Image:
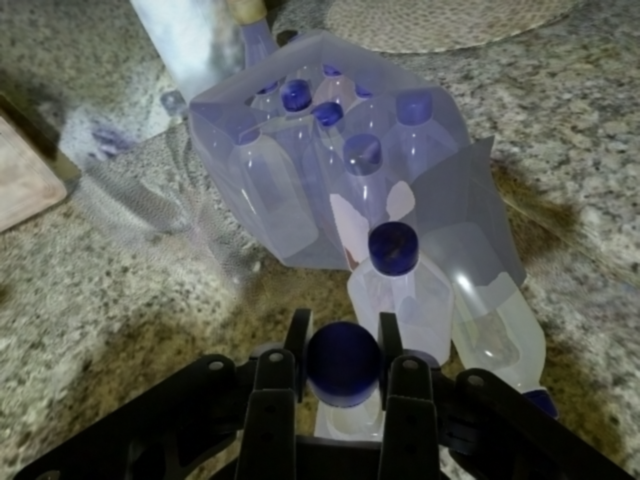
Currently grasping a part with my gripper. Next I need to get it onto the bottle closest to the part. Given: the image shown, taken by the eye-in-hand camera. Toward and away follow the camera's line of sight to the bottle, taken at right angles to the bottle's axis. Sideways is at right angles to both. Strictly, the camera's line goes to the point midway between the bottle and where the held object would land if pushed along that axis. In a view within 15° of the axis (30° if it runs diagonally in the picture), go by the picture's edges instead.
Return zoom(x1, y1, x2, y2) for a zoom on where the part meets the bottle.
zoom(240, 280, 400, 440)
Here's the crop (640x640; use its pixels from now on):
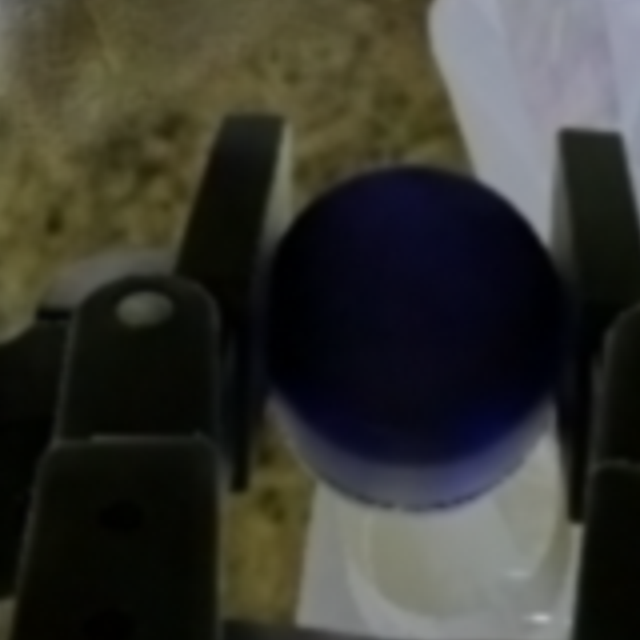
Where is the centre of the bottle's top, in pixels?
(445, 493)
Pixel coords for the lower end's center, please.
(411, 365)
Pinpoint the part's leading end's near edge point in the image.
(483, 503)
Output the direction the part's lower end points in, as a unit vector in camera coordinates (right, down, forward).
[0.06, 0.62, 0.78]
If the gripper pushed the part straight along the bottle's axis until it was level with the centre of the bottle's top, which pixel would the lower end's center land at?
(445, 432)
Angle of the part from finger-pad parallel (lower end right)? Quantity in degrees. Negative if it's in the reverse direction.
+1
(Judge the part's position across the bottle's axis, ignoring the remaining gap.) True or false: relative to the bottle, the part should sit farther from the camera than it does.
False
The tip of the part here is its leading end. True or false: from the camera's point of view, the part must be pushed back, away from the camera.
False
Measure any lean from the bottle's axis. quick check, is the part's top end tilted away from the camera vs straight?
no
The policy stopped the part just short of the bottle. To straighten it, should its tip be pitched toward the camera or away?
Its tip should be pitched toward the camera.
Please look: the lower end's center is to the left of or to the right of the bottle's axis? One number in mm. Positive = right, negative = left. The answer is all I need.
+3.3
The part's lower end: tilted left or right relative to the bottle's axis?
left
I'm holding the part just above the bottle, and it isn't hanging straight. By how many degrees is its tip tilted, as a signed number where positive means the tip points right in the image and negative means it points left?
-8°
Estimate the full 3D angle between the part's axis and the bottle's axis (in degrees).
10
